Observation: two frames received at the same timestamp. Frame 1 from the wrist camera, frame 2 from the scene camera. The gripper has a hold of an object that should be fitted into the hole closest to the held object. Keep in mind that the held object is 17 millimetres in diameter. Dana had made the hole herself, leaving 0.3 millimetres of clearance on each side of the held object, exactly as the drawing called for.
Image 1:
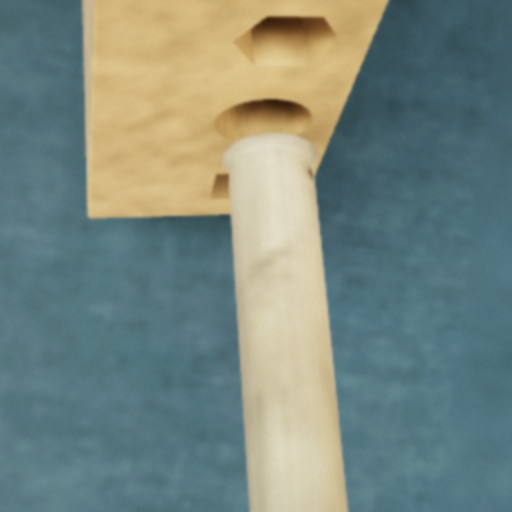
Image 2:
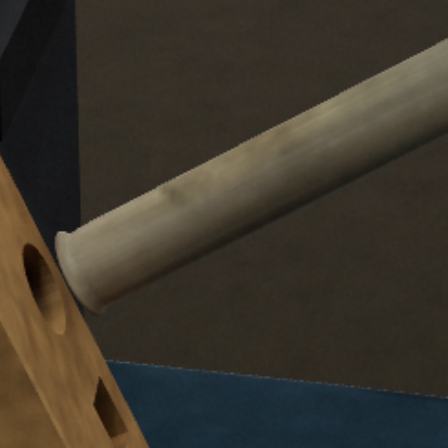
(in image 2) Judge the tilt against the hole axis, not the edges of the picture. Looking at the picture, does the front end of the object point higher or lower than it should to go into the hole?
lower

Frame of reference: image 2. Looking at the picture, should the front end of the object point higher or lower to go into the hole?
higher

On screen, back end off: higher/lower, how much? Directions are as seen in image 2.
Higher, 5°

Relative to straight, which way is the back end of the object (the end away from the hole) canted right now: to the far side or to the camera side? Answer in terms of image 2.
Camera side

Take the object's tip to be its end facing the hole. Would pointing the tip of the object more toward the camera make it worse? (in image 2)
No

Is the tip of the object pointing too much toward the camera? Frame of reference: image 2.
No

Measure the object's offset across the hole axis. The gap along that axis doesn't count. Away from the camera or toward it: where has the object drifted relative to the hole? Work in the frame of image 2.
Away from it
